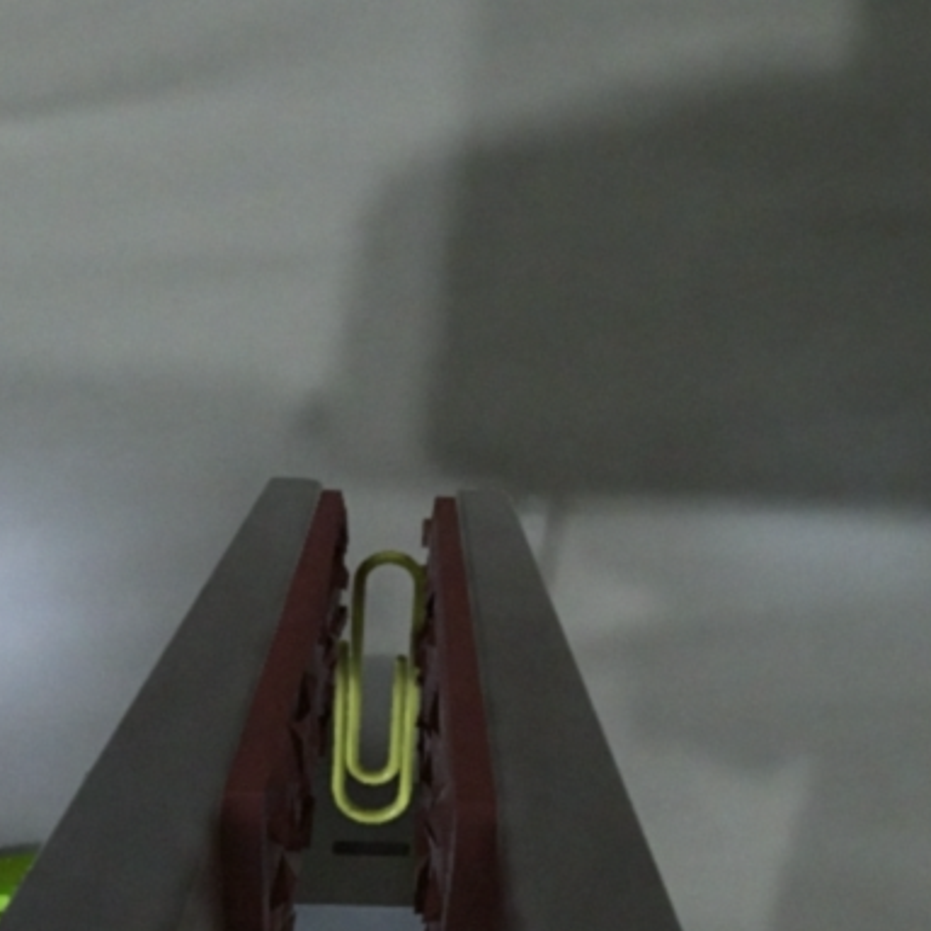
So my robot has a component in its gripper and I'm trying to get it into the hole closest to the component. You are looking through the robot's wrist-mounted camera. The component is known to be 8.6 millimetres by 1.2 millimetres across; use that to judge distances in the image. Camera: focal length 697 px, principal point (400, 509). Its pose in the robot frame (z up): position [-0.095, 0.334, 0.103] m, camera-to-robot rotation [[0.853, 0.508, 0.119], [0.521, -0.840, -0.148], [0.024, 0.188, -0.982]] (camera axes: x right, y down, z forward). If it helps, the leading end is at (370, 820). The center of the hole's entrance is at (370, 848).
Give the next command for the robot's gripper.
Tilt the component's rear end 4° toward the viewer, pivoting on its leading end. Turn it 3° anticlockwise, as seen from its rear end. Shift the component 1.8 mm away from the viewer. Then guide it straight in.
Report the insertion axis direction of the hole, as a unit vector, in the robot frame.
[0.46, -0.86, -0.22]
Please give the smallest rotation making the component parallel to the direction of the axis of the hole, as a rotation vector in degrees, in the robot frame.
[3, 2, 0]
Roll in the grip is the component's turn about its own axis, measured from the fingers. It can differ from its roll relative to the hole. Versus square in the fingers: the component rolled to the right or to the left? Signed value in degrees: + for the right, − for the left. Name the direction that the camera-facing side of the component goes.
-1
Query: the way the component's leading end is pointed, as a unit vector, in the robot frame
[0.47, -0.87, -0.15]
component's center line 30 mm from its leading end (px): (383, 578)
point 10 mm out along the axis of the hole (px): (375, 784)
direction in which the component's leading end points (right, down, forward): [-0.06, 0.94, 0.34]
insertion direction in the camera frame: [-0.06, 0.92, 0.40]
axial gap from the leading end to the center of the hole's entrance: 6.4 mm
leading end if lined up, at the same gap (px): (373, 808)
